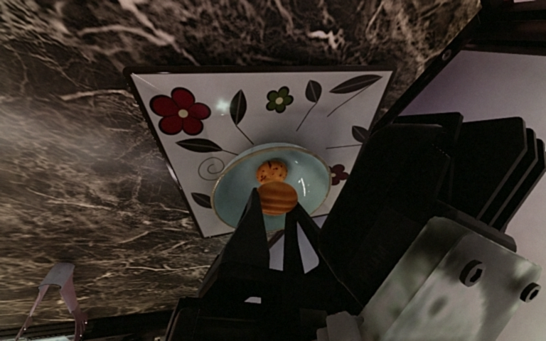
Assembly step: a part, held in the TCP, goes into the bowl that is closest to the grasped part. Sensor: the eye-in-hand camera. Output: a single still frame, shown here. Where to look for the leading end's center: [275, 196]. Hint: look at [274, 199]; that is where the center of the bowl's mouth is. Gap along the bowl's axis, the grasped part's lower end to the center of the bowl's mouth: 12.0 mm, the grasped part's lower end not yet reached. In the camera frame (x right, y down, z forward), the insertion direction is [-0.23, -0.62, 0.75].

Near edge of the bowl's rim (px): [259, 153]
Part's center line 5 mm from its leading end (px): [275, 200]

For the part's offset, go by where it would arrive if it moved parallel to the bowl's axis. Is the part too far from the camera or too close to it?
Too close to the camera, by 18 mm.
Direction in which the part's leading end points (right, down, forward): [-0.03, -0.62, 0.78]
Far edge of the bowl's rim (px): [283, 227]
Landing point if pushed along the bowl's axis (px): [272, 187]

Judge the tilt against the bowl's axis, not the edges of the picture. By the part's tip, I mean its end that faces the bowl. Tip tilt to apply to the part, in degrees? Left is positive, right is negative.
+11°

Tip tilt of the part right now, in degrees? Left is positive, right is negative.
-11°

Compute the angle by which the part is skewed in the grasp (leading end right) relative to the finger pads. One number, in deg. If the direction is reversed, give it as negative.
0

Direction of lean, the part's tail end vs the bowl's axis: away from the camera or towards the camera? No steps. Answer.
Towards

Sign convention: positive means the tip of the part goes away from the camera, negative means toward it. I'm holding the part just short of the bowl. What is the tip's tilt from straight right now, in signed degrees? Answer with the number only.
3
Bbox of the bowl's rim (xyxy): [214, 150, 328, 231]
